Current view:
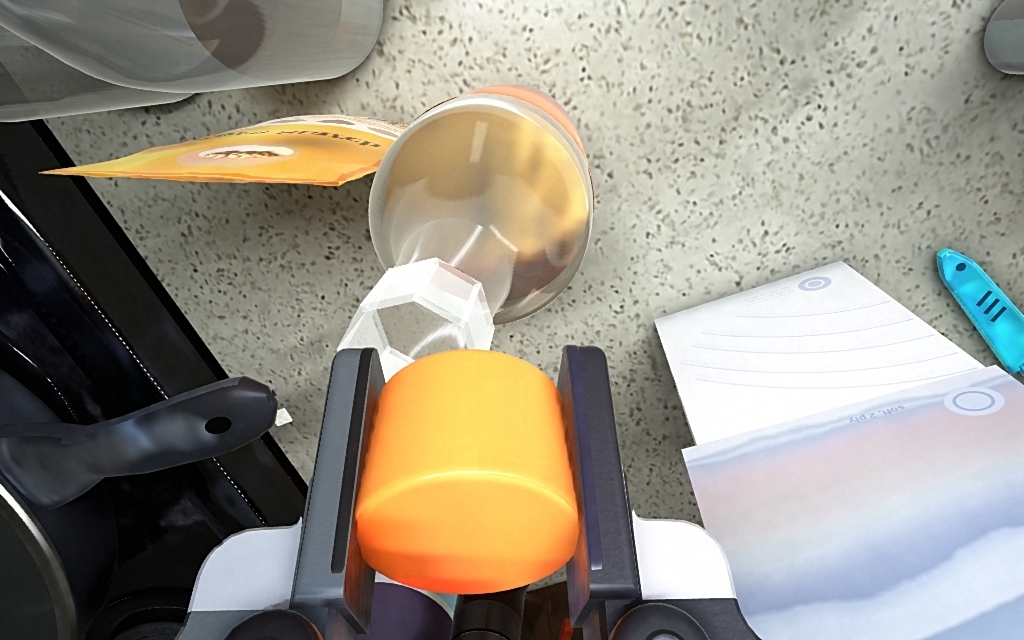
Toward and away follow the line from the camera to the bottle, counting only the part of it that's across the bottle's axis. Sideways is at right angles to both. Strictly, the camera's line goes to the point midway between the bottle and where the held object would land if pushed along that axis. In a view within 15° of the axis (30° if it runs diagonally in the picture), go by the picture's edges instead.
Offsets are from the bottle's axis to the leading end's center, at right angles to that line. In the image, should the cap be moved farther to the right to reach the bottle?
No

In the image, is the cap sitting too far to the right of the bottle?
Yes

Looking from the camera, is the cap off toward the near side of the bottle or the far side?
Far side

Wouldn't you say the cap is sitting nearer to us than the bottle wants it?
No

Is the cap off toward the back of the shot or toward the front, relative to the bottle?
Toward the back

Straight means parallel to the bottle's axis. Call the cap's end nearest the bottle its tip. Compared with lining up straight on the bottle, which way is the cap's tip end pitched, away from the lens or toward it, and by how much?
Toward the lens, 13.8°

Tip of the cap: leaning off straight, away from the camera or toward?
Toward

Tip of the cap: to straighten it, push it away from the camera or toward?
Away

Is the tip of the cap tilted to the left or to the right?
The tip is tilted to the left.

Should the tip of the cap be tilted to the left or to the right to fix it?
The tip should be tilted to the right.

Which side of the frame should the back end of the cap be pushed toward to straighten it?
Left
